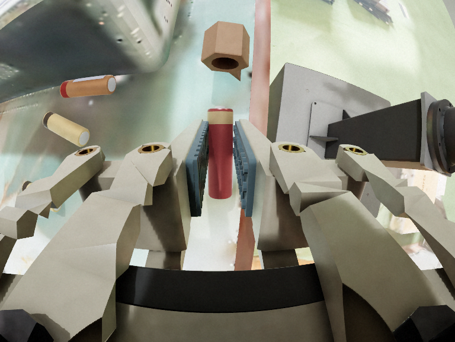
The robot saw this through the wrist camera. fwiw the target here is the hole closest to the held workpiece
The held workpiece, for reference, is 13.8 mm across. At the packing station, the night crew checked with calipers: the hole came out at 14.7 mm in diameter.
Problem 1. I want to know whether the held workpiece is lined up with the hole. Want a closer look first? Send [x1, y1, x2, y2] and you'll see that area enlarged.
[150, 30, 330, 210]
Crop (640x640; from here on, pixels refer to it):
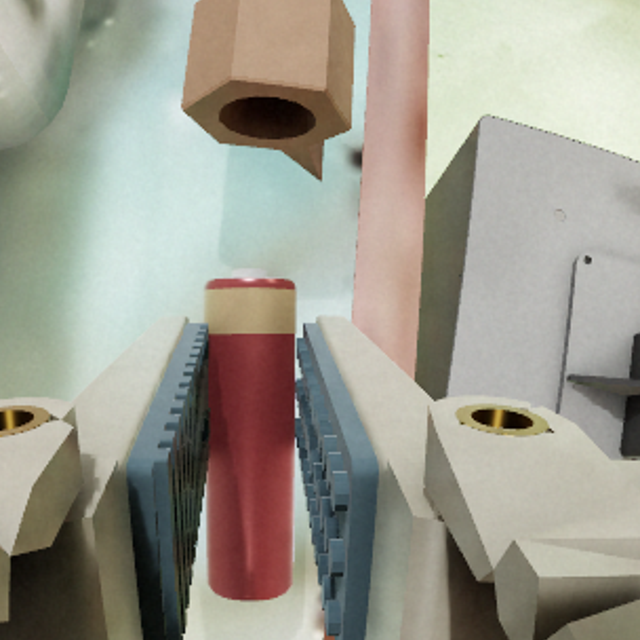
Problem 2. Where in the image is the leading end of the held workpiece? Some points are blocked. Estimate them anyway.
[249, 270]
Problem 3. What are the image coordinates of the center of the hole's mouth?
[267, 119]
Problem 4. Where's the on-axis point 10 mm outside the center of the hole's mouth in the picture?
[262, 177]
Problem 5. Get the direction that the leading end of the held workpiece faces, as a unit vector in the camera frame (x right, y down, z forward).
[0.00, -0.97, -0.24]
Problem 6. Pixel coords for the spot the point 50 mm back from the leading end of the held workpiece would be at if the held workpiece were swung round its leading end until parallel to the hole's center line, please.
[227, 604]
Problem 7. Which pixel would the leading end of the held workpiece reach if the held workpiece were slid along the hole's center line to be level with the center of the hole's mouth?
[261, 129]
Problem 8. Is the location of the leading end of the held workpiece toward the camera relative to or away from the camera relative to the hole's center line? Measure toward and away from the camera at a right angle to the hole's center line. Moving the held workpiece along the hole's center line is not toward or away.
Away
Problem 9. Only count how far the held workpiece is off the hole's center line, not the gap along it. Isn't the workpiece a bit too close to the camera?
No
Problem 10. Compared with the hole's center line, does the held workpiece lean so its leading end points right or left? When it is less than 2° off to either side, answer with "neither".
Left
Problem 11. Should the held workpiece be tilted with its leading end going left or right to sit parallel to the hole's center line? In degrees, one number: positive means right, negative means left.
4.0
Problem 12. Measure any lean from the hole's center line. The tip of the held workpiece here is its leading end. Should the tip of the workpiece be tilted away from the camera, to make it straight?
Yes
